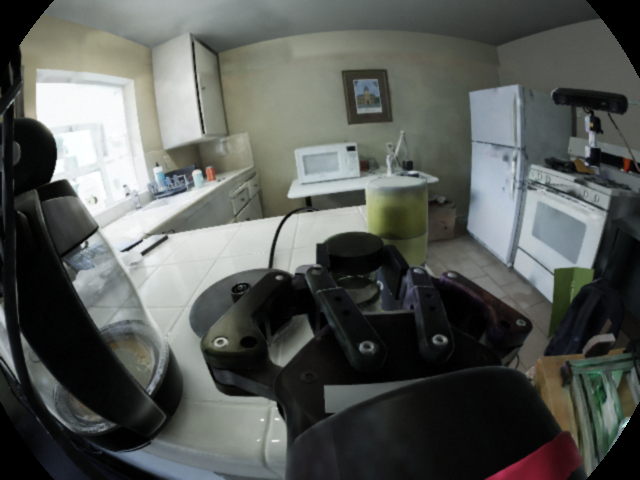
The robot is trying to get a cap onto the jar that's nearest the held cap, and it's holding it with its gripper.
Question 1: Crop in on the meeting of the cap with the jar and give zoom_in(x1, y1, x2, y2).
zoom_in(310, 220, 420, 330)
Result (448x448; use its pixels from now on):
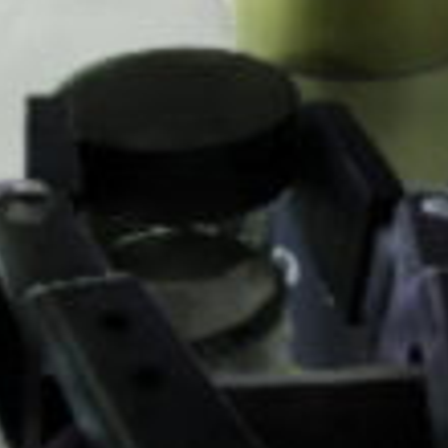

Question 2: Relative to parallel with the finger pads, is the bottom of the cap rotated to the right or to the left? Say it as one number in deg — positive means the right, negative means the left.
8
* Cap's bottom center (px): (176, 165)
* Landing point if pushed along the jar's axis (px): (180, 222)
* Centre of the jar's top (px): (172, 227)
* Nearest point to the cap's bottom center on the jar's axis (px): (168, 171)
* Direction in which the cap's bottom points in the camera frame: [0.11, 0.91, 0.40]
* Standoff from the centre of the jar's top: 12.0 mm
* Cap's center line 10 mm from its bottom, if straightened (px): (172, 115)
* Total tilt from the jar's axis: 1 degree
